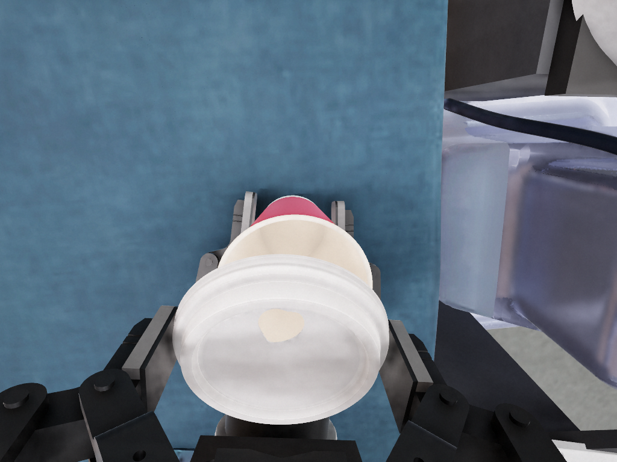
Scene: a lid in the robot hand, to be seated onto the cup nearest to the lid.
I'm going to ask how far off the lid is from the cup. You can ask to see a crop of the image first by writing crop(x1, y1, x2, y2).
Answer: crop(80, 142, 400, 462)
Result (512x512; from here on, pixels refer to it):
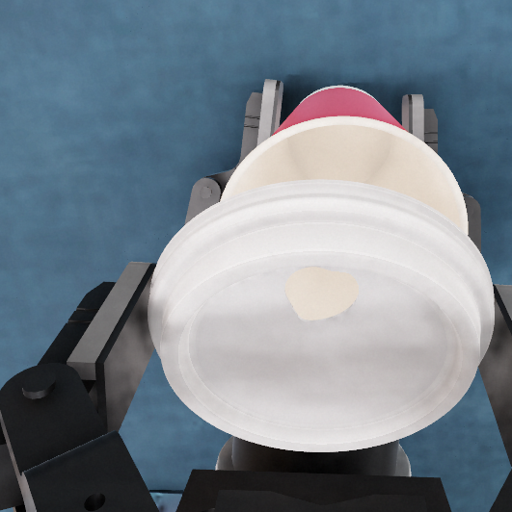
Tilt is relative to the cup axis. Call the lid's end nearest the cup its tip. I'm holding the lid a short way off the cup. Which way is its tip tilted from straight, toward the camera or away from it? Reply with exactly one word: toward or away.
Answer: toward
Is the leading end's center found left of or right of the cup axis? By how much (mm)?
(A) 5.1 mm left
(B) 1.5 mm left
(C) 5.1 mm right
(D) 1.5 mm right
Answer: A
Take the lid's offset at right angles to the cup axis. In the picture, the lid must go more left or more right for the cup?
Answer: More right
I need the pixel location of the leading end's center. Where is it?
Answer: (324, 314)
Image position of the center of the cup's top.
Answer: (343, 239)
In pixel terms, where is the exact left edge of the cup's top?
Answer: (214, 240)
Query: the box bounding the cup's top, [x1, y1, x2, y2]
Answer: [215, 117, 469, 346]
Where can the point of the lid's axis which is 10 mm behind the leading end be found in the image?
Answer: (322, 349)
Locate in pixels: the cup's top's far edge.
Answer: (342, 346)
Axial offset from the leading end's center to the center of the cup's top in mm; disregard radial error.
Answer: 39.0 mm
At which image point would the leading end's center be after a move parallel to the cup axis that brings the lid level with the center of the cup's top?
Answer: (326, 240)
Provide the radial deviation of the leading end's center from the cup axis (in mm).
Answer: 5.1 mm
